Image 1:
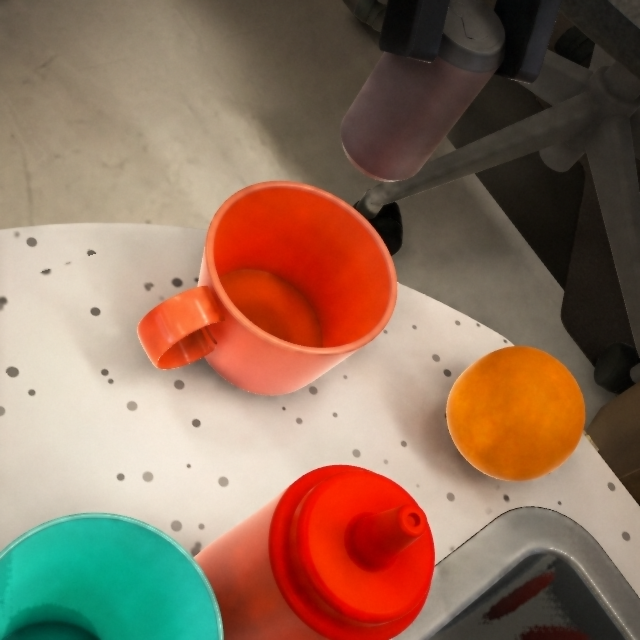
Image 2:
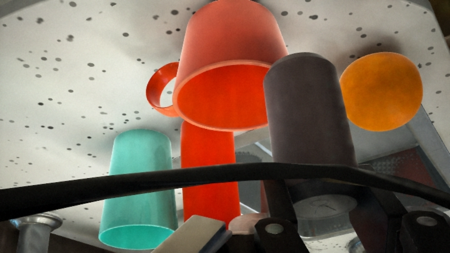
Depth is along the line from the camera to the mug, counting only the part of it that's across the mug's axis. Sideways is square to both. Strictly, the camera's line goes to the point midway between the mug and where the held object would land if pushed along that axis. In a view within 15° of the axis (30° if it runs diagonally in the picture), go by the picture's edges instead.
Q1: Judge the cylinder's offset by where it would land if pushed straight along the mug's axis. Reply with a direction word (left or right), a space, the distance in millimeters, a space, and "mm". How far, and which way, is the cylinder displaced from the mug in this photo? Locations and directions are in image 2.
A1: right 26.1 mm
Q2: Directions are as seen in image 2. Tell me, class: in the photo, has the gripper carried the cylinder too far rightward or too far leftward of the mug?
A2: It has carried it too far rightward.
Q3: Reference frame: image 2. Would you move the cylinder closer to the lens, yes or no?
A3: No
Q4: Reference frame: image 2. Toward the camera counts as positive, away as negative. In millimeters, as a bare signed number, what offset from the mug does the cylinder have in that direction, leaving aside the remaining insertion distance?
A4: 33.5
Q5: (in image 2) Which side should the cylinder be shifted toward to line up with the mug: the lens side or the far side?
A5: the far side
